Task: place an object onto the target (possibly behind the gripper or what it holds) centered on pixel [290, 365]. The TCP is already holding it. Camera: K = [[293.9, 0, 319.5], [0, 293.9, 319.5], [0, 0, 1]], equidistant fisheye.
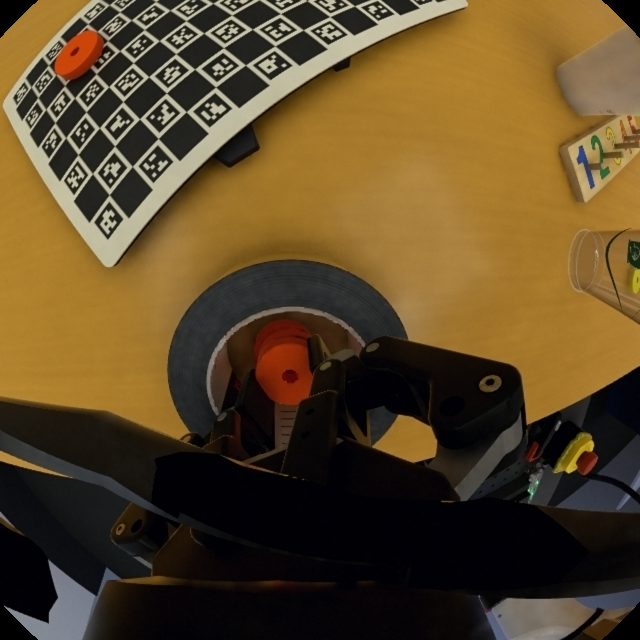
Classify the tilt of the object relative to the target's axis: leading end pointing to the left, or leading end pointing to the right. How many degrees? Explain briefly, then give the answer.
Leading end at (290, 367)
10 mm back along its center line: (290, 376)
If it were straight, that would be at (291, 376)
The difference has a component of 1.2 px to the left
At about 1.97 px/mm, that's 1.2 / 1.97 = 0.6 mm
Its tail end leans asin(0.6 / 10) = 3° that way, so its leading end points to the right
Answer: 3° right
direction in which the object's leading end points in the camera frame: [-0.08, -0.30, 0.95]
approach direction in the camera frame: [-0.14, -0.30, 0.94]
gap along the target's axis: 2.6 mm
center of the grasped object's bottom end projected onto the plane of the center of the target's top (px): (290, 365)
